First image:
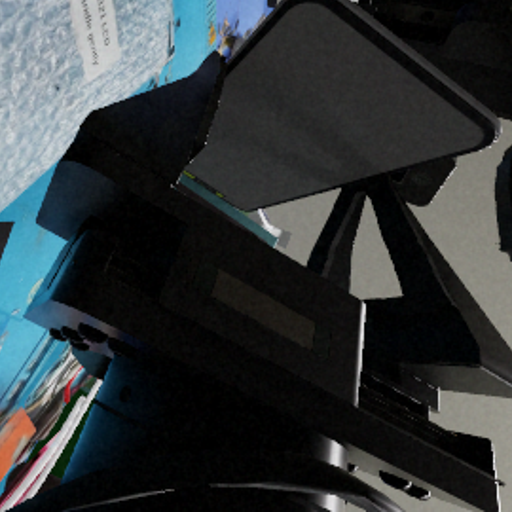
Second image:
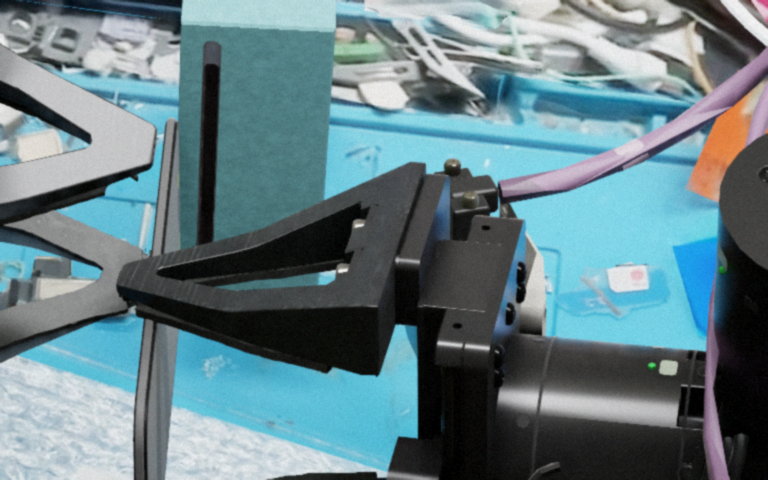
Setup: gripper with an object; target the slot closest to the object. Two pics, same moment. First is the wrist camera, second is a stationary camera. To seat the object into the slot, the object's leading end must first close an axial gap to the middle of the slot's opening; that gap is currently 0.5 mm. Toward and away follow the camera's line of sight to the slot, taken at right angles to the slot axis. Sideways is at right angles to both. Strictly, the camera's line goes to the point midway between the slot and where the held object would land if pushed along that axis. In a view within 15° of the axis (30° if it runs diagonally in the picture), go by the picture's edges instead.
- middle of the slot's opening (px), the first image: [209, 207]
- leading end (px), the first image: [198, 182]
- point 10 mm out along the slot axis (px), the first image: [216, 204]
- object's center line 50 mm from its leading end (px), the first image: [237, 160]
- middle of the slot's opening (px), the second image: [207, 170]
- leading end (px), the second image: [174, 209]
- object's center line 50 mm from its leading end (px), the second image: [164, 309]
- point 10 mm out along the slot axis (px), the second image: [206, 189]
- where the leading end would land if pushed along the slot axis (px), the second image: [174, 208]
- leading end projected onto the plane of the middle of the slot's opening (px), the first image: [198, 182]
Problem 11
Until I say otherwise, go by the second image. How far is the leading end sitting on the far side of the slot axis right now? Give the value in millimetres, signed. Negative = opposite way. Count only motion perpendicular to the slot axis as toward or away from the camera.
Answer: 14
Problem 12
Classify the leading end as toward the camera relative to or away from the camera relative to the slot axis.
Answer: away
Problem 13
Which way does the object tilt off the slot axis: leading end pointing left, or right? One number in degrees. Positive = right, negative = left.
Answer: 1
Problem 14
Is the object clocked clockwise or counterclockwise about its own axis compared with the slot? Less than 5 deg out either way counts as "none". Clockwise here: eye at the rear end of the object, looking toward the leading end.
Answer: none
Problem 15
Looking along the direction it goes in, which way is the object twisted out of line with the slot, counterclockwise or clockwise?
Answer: It's twisted 2° counterclockwise out of line.
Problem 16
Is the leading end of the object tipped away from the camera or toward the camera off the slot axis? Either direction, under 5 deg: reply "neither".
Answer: neither
